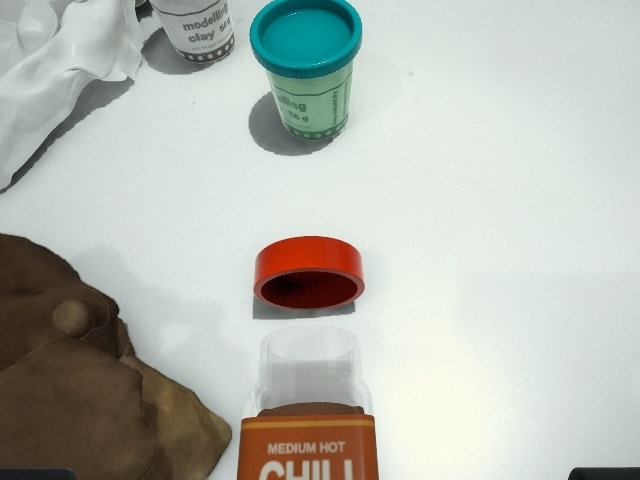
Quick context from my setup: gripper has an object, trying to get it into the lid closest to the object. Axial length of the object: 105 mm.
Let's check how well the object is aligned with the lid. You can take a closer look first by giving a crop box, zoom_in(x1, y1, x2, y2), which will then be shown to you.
zoom_in(130, 130, 480, 480)
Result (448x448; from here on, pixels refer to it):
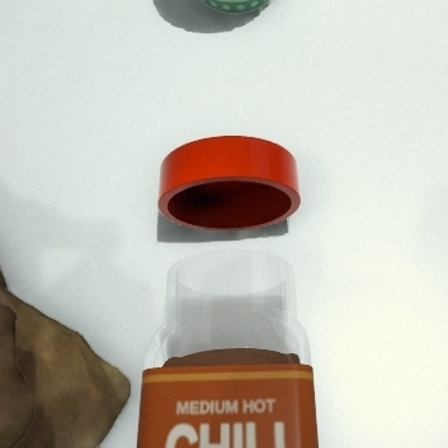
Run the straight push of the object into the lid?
Not yet. Swing the object's tail end 5.9 deg farther from the camera, pivoting on its leading end. Move the object 3 mm closer to the camera. Then push it straight in.
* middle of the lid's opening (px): (229, 206)
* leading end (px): (231, 274)
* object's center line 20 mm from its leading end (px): (231, 343)
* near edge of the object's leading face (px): (230, 248)
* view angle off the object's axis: 68.7 deg
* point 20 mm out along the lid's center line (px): (230, 269)
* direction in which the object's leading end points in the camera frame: [-0.01, -0.83, 0.56]
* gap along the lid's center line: 21 mm
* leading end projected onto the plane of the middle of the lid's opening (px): (229, 209)
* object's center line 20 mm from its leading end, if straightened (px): (232, 344)
